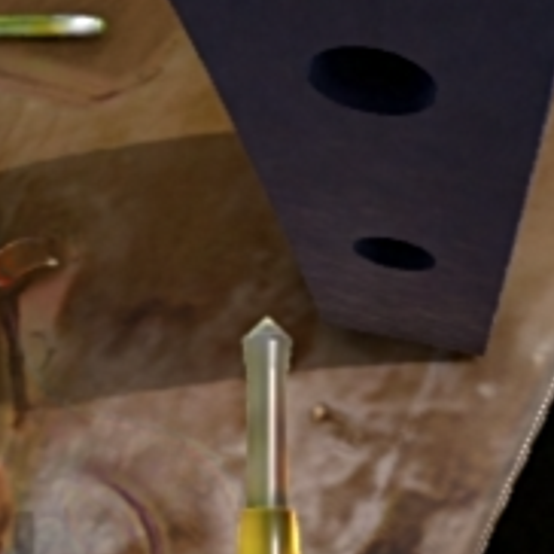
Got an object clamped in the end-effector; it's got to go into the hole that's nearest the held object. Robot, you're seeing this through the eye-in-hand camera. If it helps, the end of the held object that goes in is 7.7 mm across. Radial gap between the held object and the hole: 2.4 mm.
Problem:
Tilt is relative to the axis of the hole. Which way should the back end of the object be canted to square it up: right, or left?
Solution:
It should be canted left.

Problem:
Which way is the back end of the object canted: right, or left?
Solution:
It's canted right.

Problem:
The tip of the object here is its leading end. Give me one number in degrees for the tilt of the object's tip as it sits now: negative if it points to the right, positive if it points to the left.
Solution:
+12.1°

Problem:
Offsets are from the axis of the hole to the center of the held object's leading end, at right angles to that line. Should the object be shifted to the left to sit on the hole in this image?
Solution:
No

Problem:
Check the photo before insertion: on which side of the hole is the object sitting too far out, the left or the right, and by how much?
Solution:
The left, 4.1 mm

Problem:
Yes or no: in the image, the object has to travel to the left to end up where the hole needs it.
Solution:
No

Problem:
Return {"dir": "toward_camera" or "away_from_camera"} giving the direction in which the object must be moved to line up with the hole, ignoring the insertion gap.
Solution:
{"dir": "toward_camera"}

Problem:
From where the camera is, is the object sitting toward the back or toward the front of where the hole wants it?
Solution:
back

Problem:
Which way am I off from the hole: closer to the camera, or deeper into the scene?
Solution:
Deeper into the scene.
